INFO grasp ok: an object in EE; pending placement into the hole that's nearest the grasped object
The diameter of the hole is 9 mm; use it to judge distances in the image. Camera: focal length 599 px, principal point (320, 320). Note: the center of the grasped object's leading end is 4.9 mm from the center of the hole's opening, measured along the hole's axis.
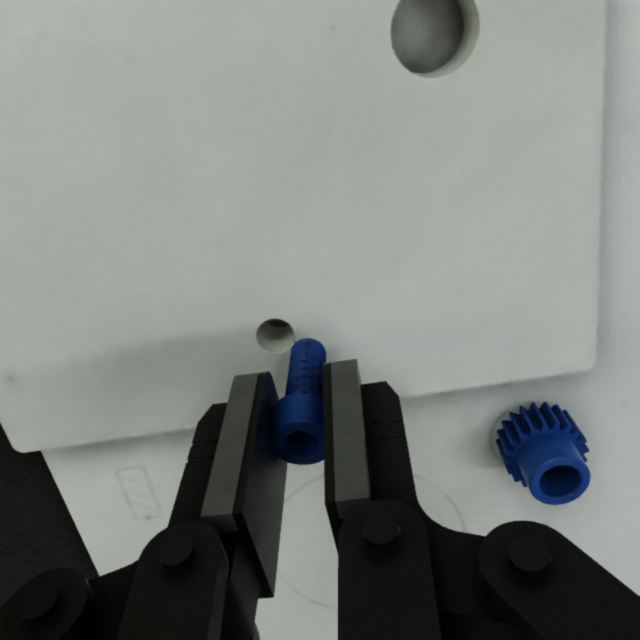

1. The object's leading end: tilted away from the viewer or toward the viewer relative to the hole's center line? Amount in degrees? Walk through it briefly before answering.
If it were straight, the object would be seen about 29° from end-on
It's seen about 41° from end-on
Its rear end leans 41 - 29 = 12° away from the viewer, so its leading end points toward the viewer
So: toward, 12 degrees
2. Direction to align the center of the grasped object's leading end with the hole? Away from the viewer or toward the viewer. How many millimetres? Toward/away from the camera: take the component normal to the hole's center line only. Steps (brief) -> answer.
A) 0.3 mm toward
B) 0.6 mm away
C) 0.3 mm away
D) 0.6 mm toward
Leading end at (308, 351), hole at (275, 336)
Gap along the axis ≈ 4.9 mm
Pushed straight in, it lands at (309, 342)
Its miss has a component of 2.4 px away from the viewer
Scale that way ≈ 3.71 px/mm
Offset = 2.4 / 3.71 = 0.6 mm
So: D
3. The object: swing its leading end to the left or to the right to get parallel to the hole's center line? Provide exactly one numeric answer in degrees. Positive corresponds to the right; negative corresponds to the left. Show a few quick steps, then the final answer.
Leading end at (308, 351)
20 mm back along its center line: (304, 415)
If it were straight, that would be at (306, 399)
The difference has a component of 0.4 px to the left
At about 4.9 px/mm, that's 0.4 / 4.9 = 0.1 mm
Its rear end leans asin(0.1 / 20) = 0° that way
So: 0
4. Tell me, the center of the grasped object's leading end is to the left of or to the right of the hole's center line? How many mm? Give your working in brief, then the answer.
Leading end at (308, 351), hole at (275, 336)
Gap along the axis ≈ 4.9 mm
Pushed straight in, it lands at (309, 342)
Its miss has a component of 34.0 px to the right
Scale that way ≈ 4.19 px/mm
Offset = 34.0 / 4.19 = 8.1 mm
So: right, 8.1 mm
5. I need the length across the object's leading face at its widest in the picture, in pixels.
36 px
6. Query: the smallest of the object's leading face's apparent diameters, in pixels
27 px
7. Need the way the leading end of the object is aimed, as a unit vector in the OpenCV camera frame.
[0.03, -0.61, 0.79]
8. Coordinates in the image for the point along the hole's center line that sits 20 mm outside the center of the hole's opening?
(268, 380)
